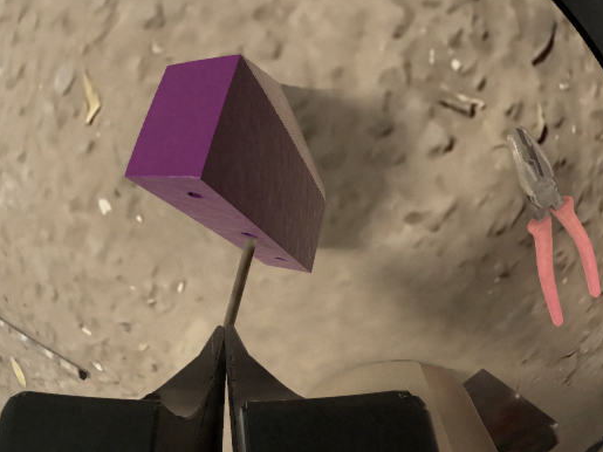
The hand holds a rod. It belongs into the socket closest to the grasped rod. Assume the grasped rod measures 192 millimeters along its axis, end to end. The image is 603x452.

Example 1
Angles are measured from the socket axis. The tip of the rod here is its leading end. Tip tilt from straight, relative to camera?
9° toward the camera.

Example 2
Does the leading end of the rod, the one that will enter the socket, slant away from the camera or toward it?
toward

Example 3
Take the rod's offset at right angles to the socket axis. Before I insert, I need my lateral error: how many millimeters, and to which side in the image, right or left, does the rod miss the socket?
2 mm, right
